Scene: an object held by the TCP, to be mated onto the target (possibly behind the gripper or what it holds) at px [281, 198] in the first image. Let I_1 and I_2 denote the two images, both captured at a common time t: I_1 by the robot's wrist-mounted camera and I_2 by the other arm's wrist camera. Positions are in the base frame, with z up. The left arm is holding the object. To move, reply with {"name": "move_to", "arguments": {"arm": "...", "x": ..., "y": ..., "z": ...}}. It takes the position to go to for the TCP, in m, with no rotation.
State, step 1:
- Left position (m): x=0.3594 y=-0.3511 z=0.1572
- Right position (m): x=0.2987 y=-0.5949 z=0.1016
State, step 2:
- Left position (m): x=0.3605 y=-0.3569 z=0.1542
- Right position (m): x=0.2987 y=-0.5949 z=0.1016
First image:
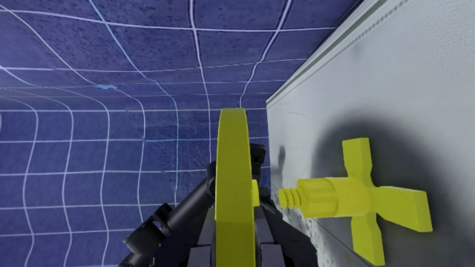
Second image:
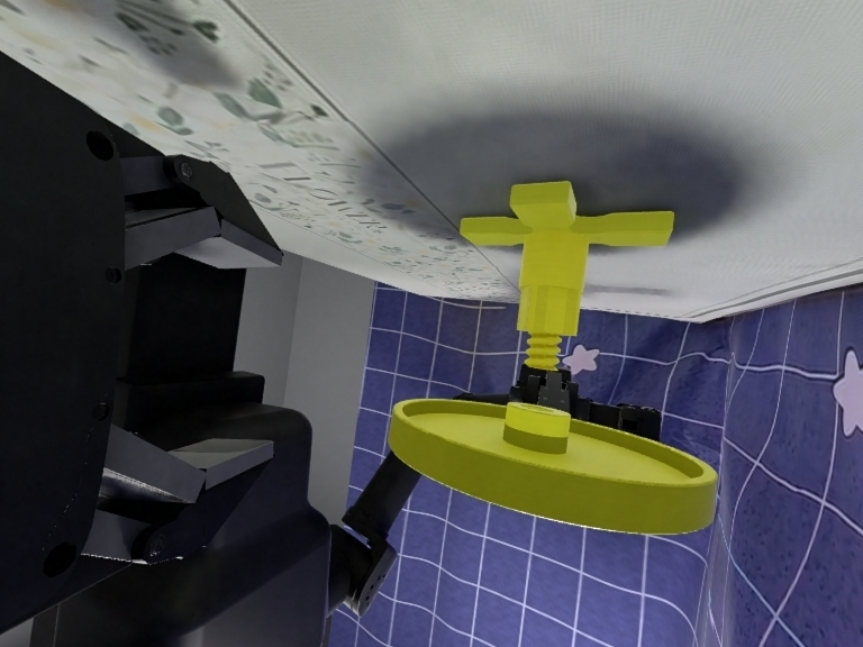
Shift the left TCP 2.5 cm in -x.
{"name": "move_to", "arguments": {"arm": "left", "x": 0.3355, "y": -0.3569, "z": 0.1542}}
